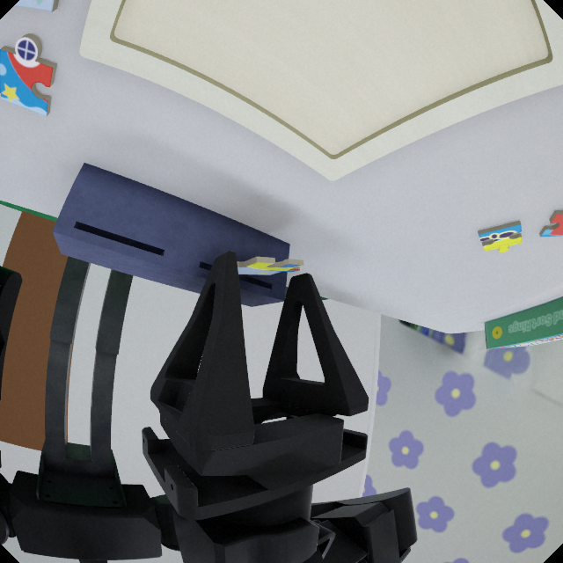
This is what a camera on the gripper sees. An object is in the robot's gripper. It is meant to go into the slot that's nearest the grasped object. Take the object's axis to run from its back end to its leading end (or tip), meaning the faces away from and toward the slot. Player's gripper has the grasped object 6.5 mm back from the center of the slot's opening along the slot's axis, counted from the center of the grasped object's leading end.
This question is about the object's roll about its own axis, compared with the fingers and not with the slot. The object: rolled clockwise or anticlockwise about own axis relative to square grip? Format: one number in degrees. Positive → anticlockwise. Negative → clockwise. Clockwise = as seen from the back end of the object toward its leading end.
11

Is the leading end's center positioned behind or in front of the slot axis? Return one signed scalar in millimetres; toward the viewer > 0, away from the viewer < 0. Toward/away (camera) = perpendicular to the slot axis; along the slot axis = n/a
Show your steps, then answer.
Leading end at x=249, y=272, slot at x=238, y=276
Gap along the axis ≈ 6.5 mm
Pushed straight in, it lands at x=243, y=274
Its miss has a component of 5.5 px away from the viewer
Scale that way ≈ 1.47 px/mm
Offset = 5.5 / 1.47 = 3.7 mm
Answer: -3.7

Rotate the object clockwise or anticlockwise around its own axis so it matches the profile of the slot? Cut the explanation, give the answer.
clockwise

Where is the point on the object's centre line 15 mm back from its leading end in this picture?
x=265, y=266

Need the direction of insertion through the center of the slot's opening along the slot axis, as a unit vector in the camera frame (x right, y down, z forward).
[-0.63, 0.17, 0.76]
